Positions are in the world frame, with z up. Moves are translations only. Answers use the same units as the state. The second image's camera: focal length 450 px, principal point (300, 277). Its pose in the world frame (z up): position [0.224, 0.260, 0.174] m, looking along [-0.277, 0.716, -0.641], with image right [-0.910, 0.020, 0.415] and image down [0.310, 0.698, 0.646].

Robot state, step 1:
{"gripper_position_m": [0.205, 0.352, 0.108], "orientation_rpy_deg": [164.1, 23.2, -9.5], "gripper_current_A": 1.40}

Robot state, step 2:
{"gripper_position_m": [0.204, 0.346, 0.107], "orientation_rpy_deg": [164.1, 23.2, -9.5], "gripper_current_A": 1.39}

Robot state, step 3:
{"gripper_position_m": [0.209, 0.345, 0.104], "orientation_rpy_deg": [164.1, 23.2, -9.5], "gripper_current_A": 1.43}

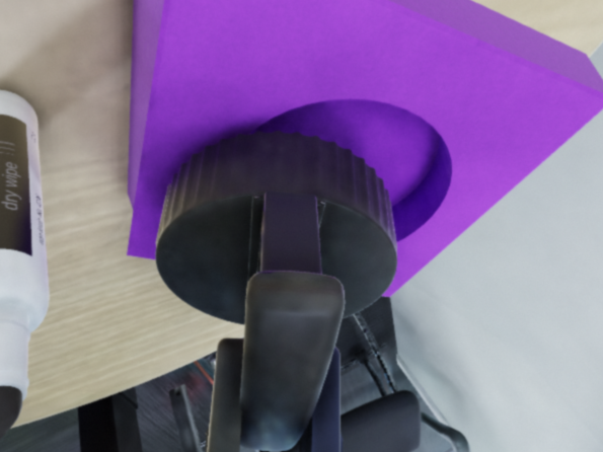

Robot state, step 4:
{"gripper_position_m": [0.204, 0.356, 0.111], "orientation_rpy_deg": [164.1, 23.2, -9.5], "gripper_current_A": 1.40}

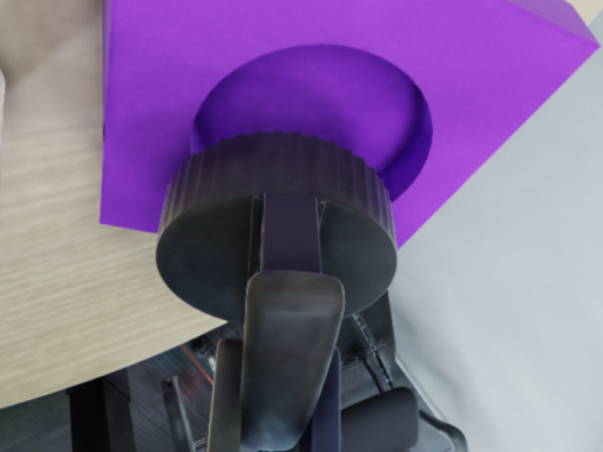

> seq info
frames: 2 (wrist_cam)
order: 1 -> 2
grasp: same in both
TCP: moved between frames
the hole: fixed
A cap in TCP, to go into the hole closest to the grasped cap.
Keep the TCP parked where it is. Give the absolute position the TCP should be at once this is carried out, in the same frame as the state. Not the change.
[0.204, 0.356, 0.111]
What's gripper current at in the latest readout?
1.40 A
